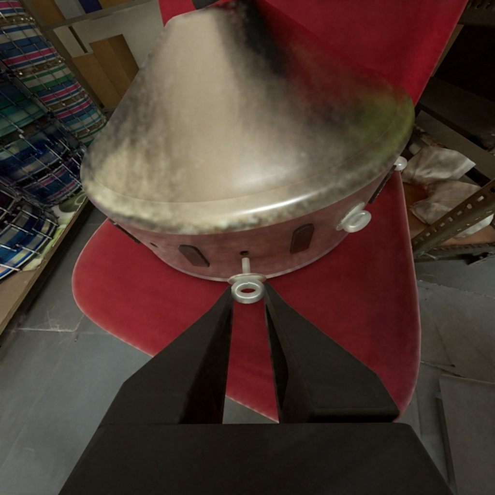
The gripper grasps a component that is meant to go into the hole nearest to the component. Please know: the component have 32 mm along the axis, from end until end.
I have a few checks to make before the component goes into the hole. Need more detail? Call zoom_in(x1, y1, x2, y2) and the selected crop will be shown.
zoom_in(190, 210, 290, 310)
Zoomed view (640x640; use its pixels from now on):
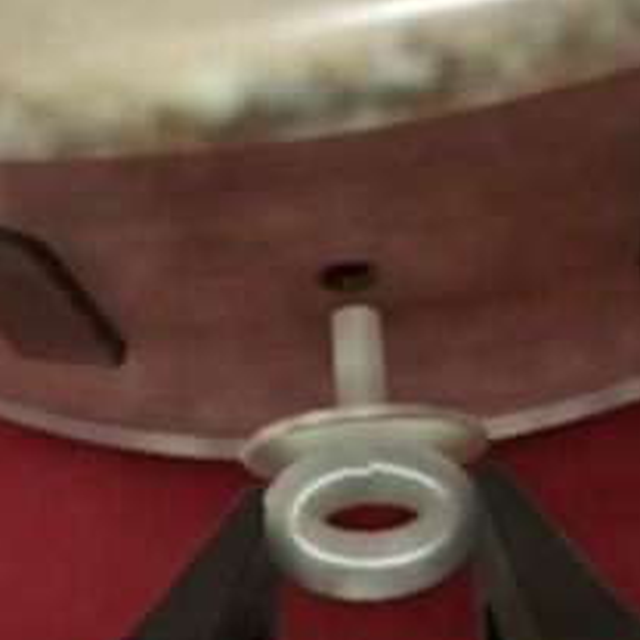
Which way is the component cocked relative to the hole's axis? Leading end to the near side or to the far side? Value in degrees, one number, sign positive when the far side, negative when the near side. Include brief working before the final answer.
If it were straight, the component would be seen about 62° from end-on
It's seen about 67° from end-on
Its back end leans 67 - 62 = 5° to the far side, so its leading end points to the near side
=> -5
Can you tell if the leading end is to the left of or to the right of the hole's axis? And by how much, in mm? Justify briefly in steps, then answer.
Leading end at x=355, y=316, hole at x=348, y=278
Gap along the axis ≈ 5.0 mm
Pushed straight in, it lands at x=353, y=279
Its miss has a component of 4.4 px right
Scale that way ≈ 8.32 px/mm
Offset = 4.4 / 8.32 = 0.5 mm
=> Right, 0.5 mm
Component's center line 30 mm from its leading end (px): x=376, y=581
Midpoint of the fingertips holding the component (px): x=373, y=516
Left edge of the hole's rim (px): x=322, y=279
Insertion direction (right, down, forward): [-0.07, -0.85, 0.53]
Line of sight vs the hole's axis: 60°
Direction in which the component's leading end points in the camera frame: [-0.08, -0.89, 0.45]
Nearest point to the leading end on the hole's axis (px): x=351, y=315
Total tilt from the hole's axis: 5°
